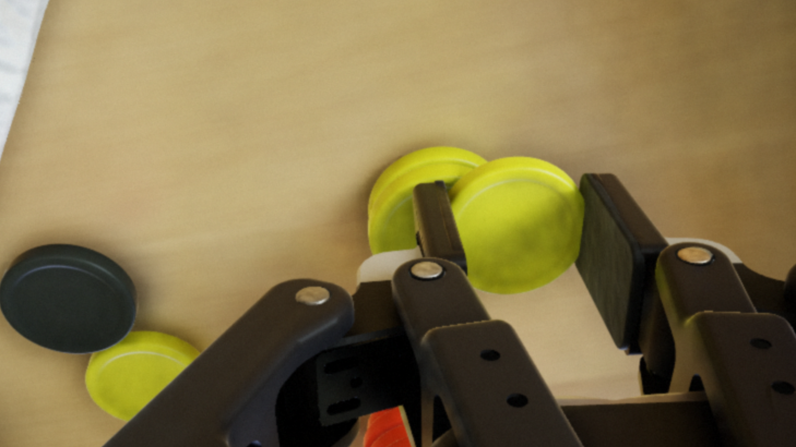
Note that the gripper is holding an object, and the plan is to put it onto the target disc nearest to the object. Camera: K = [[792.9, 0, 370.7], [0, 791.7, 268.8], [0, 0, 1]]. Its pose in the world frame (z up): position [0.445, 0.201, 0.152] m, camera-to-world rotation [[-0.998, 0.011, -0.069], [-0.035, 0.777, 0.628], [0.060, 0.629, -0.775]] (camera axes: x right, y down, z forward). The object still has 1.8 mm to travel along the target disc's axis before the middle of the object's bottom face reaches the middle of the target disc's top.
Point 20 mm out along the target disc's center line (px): [453, 296]
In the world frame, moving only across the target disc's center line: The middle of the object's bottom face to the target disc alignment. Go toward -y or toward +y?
+y
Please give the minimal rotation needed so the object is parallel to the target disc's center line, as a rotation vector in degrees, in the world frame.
[-6, -2, 0]
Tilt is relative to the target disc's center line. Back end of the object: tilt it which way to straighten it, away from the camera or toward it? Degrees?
Away from the camera, 6°
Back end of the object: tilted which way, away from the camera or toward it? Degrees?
Toward the camera, 6°
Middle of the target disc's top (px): [440, 236]
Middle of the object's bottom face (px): [509, 221]
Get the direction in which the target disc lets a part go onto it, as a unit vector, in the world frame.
[0.00, 0.00, -1.00]
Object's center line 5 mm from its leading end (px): [513, 233]
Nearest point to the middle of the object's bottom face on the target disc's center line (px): [441, 241]
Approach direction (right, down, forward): [-0.06, -0.63, 0.78]
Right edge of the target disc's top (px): [511, 217]
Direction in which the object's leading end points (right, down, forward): [-0.02, -0.55, 0.84]
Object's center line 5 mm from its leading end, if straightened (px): [514, 235]
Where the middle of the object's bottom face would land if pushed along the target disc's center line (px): [508, 217]
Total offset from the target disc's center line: 15 mm
